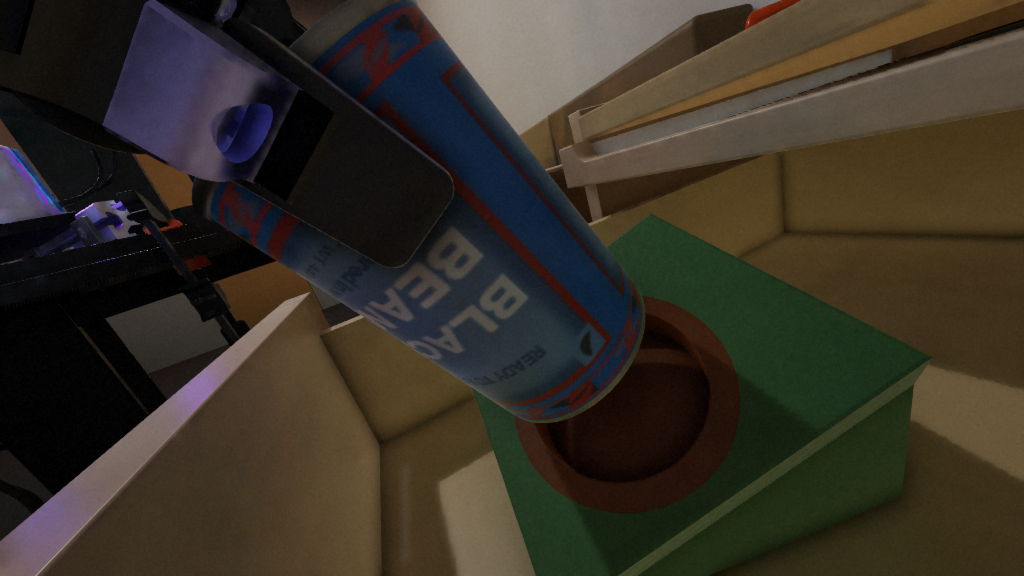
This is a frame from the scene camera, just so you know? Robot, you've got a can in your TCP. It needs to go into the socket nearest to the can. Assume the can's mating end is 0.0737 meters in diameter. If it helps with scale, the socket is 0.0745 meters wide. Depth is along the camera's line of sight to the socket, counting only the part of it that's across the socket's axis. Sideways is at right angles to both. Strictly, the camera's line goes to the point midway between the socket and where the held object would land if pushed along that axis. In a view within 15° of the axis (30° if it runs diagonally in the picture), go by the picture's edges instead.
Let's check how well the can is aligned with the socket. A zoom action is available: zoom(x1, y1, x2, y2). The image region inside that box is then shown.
zoom(340, 150, 740, 550)
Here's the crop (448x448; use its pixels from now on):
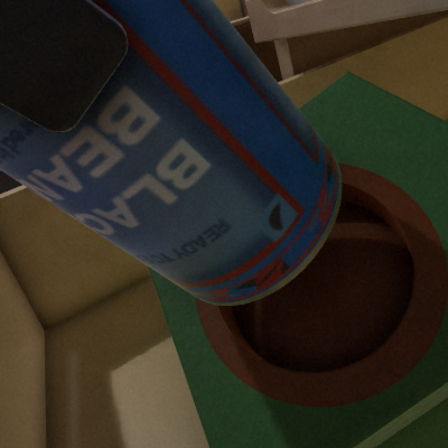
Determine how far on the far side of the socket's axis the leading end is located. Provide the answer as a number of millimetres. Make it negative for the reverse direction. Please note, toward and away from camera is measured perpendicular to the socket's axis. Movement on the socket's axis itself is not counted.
16.7
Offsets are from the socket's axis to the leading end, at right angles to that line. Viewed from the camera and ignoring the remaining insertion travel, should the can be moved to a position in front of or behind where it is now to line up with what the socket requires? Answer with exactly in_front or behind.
in_front
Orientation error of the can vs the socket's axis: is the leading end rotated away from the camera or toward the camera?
Toward
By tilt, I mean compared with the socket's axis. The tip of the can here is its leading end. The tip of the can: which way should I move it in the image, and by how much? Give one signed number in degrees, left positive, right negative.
7°
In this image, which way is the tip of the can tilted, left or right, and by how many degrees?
Right, 7 degrees
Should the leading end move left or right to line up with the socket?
Right
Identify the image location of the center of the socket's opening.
[300, 260]
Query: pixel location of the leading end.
[248, 209]
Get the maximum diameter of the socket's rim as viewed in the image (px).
201 px
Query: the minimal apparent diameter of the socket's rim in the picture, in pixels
191 px
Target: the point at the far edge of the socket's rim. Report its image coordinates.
[252, 200]
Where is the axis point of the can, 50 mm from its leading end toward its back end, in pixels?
[156, 125]
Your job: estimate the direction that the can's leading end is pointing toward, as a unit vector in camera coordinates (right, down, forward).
[0.65, 0.60, 0.46]
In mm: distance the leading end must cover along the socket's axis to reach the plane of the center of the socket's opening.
22.5 mm
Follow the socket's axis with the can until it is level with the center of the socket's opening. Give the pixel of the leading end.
[269, 236]
